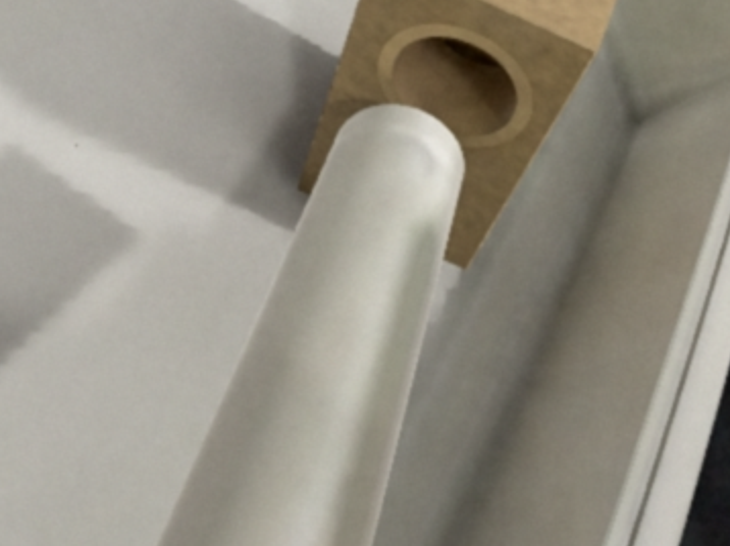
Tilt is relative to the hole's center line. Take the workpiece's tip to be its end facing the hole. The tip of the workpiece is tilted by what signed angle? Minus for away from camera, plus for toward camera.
-15°
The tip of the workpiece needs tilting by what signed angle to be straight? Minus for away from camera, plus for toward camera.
+15°
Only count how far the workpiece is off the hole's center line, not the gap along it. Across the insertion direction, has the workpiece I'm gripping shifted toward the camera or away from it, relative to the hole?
It has shifted away from the camera.
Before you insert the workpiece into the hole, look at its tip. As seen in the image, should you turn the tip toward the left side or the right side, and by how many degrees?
The right side, 5 degrees
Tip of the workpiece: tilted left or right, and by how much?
Left by 5°
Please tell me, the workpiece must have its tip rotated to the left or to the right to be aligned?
To the right.
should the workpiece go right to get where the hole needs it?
yes
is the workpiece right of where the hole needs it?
no
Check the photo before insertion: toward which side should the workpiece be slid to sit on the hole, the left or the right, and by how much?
The right, 4 mm
